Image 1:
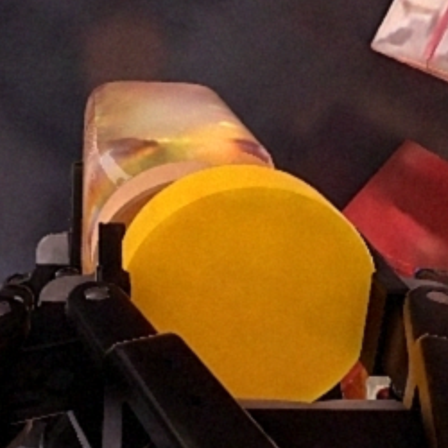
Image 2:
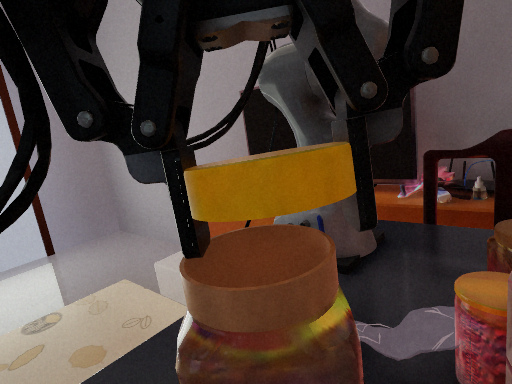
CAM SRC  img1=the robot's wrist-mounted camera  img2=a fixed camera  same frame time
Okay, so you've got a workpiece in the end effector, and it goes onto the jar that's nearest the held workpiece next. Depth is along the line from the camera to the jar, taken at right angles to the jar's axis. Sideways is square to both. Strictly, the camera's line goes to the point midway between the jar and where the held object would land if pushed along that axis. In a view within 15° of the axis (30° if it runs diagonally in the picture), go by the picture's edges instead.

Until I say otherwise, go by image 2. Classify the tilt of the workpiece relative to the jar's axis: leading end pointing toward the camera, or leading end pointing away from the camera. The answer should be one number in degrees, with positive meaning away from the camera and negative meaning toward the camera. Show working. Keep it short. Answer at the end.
If it were straight, the workpiece would be seen about 77° from end-on
It's seen about 80° from end-on
Its tail end leans 80 - 77 = 3° away from the camera, so its leading end points toward the camera
Answer: -3
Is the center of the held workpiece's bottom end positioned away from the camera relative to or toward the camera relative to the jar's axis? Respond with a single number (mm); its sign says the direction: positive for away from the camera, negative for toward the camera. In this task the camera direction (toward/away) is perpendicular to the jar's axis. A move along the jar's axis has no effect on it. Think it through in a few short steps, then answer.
Image 2: leading end at (272, 198), jar at (256, 249)
Image 1: leading end at (233, 279), jar at (190, 270)
Let g be the gap along the axis, d the offset away from image 2's camera, and s the offset to the right in image 2
s ≈ 8.1 mm
In image 2 it looks 17.0 mm out along the axis: 0.93 g + 0.37 d - 0.01 s = 17.0
In image 1 it looks 5.2 mm out along the axis: 0.51 g - 0.82 d + 0.26 s = 5.2
Solving: g = 15.9 mm, d = 6.1 mm
Answer: 6.1
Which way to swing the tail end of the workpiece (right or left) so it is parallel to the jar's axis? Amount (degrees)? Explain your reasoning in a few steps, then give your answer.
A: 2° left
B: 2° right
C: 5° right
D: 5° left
Leading end at (272, 198)
10 mm back along its center line: (267, 171)
If it were straight, that would be at (268, 171)
The difference has a component of 0.8 px left
At about 2.82 px/mm, that's 0.8 / 2.82 = 0.3 mm
Its tail end leans asin(0.3 / 10) = 2° that way, so its leading end points right
Answer: B
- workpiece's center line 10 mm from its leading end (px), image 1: (242, 299)
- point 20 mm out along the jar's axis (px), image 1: (202, 310)
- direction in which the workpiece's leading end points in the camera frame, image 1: [-0.01, -0.28, 0.96]
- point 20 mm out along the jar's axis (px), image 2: (248, 194)
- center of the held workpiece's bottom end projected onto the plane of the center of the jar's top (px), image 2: (277, 240)
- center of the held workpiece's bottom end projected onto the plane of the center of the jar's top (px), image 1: (220, 249)
